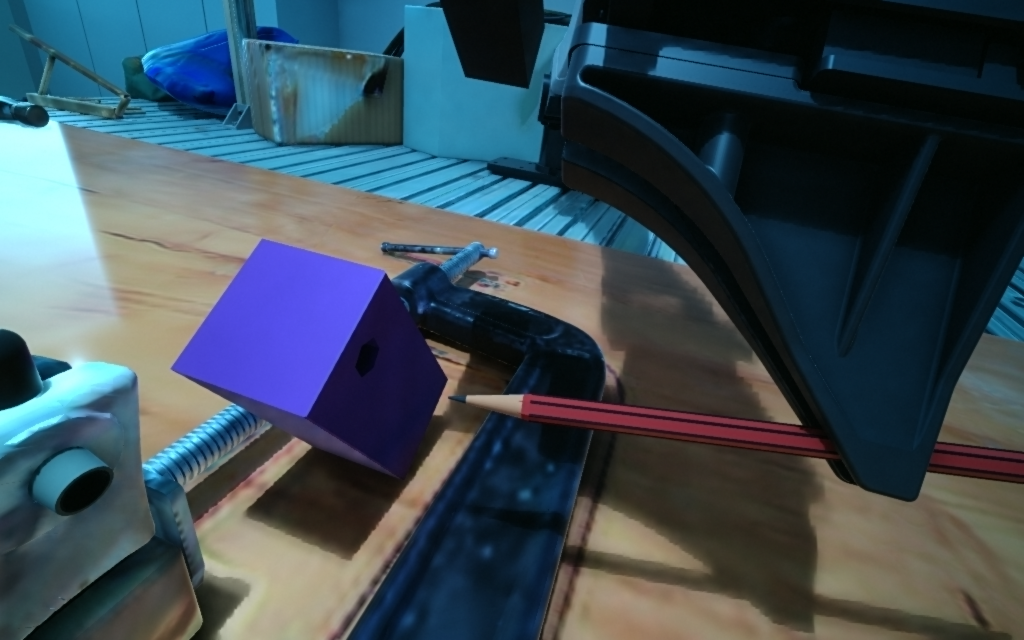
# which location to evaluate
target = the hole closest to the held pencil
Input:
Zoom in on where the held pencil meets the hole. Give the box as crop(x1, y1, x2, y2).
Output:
crop(270, 230, 590, 550)
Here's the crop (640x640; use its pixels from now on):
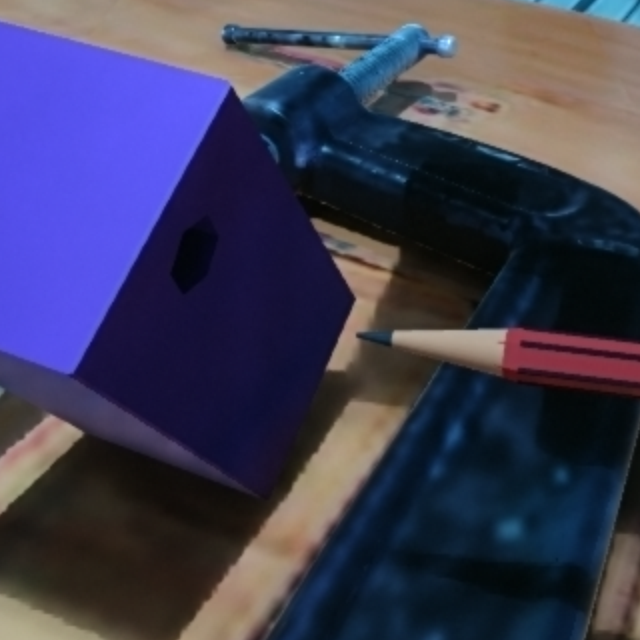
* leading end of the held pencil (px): [356, 334]
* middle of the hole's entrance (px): [195, 254]
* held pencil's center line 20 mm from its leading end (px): [505, 353]
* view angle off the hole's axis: 62°
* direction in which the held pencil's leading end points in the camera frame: [-0.99, -0.10, 0.12]

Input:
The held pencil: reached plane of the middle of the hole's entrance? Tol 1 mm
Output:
no
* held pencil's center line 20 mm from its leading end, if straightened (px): [497, 380]
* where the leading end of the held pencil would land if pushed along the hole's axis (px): [186, 280]
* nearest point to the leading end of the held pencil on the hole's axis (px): [365, 307]

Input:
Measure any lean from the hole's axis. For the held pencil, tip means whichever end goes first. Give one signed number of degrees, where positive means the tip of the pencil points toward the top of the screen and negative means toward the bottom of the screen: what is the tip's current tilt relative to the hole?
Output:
-10

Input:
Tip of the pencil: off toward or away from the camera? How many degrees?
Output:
Toward, 5°
